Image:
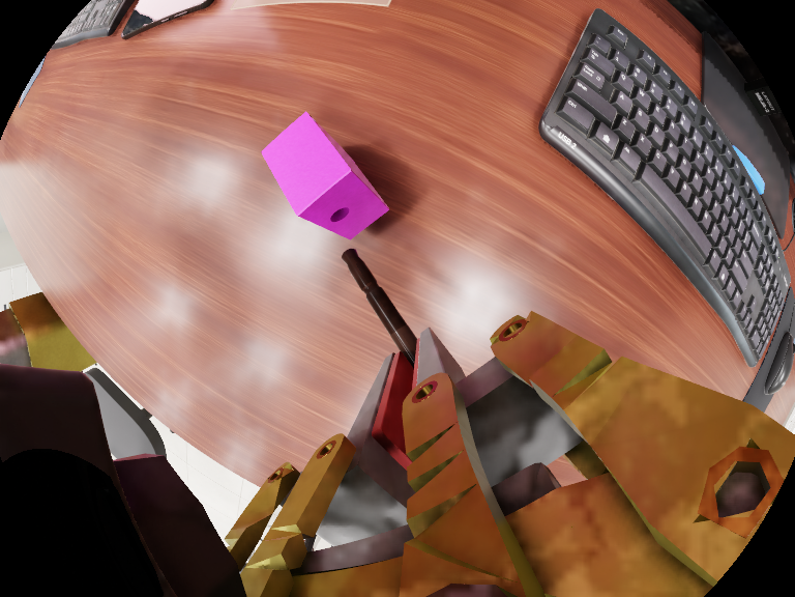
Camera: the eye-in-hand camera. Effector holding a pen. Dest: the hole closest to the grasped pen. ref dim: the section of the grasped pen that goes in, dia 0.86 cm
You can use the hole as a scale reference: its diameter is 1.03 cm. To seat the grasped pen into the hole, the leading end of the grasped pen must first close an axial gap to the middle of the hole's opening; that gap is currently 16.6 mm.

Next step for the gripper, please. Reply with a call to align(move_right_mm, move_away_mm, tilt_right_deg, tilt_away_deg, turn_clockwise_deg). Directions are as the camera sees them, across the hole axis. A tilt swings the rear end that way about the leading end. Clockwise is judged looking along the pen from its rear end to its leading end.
align(6.7, -5.5, -1, 8, 0)
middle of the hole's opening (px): [339, 214]
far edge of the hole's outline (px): [342, 219]
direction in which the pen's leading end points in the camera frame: [-0.55, -0.79, 0.27]
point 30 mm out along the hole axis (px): [373, 265]
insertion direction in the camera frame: [-0.55, -0.82, 0.14]
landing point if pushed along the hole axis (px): [331, 226]
